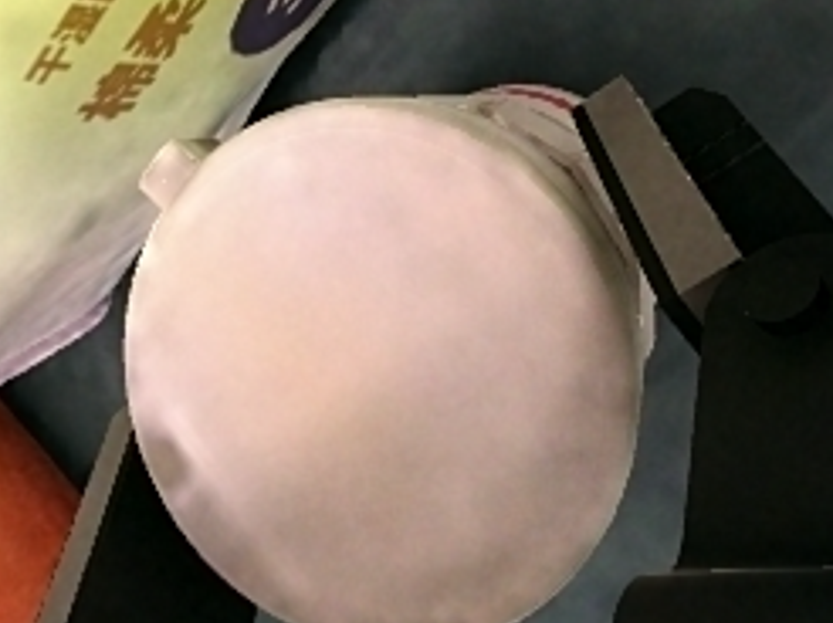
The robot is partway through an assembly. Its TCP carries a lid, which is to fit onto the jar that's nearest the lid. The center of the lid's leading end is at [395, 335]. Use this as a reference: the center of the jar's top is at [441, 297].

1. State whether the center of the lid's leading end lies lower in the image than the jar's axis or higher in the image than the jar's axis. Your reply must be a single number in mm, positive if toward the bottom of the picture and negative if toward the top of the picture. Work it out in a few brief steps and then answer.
Leading end at [395, 335], jar at [441, 297]
Gap along the axis ≈ 18.4 mm
Pushed straight on, it lands at [450, 286]
Its miss has a component of 12.9 px toward the top of the picture
Scale that way ≈ 7.64 px/mm
Offset = 12.9 / 7.64 = 1.7 mm
Answer: -1.7
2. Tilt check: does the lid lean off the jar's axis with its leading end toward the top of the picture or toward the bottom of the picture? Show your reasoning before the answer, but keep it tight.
Leading end at [395, 335]
10 mm back along its center line: [367, 360]
If it were straight, that would be at [357, 369]
The difference has a component of 10.6 px toward the top of the picture
At about 9.75 px/mm, that's 10.6 / 9.75 = 1.1 mm
Its rear end leans asin(1.1 / 10) = 6° that way, so its leading end points toward the bottom of the picture
Answer: Down
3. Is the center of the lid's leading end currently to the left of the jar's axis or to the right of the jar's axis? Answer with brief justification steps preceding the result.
Leading end at [395, 335], jar at [441, 297]
Gap along the axis ≈ 18.4 mm
Pushed straight on, it lands at [450, 286]
Its miss has a component of 8.7 px to the right
Scale that way ≈ 7.41 px/mm
Offset = 8.7 / 7.41 = 1.2 mm
Answer: Right
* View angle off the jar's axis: 27°
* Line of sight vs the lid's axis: 22°
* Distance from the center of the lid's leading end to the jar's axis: 2.1 mm
